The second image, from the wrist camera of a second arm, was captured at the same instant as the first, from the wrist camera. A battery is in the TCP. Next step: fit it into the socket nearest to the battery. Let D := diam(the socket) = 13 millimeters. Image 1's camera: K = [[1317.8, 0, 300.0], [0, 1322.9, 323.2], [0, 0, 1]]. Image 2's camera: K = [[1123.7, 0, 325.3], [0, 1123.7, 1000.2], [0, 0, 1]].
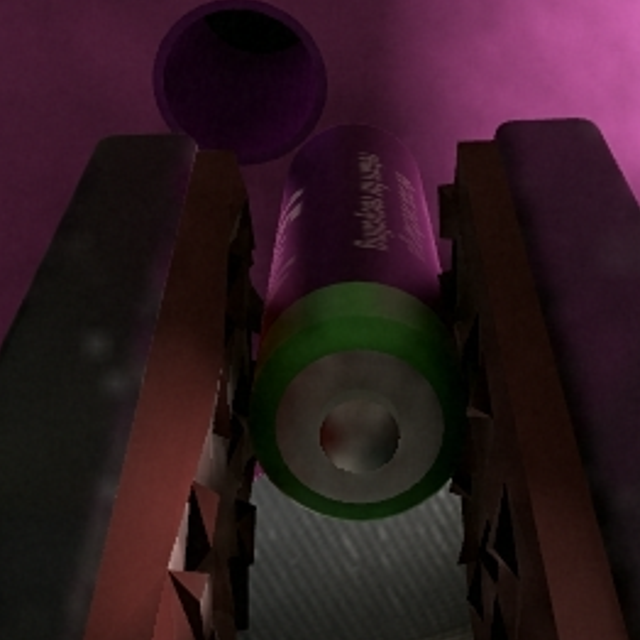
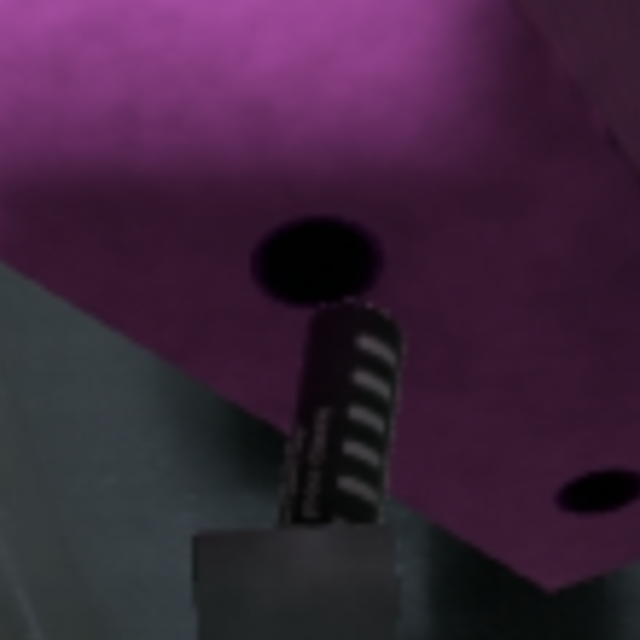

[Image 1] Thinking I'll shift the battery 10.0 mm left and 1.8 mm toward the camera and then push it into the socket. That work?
Not yet. Swing the battery's back end 10.3 degrees away from the camera, pivoting on its leading end. Then make that move, and guide it straight in.
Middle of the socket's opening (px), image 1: [239, 84]
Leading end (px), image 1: [353, 188]
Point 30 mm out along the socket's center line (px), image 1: [203, 248]
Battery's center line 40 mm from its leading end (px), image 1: [358, 399]
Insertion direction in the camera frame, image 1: [0.04, -0.51, 0.86]
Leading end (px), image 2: [355, 333]
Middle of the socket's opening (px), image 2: [317, 265]
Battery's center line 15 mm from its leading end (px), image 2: [335, 476]
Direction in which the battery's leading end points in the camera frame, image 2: [0.13, -0.99, 0.06]
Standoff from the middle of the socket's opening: 14.2 mm
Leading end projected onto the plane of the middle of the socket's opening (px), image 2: [348, 197]
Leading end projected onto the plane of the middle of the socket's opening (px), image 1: [354, 118]
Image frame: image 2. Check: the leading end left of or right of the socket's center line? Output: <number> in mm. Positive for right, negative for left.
3.6
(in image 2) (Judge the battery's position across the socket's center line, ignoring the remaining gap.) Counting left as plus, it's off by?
-3.6 mm
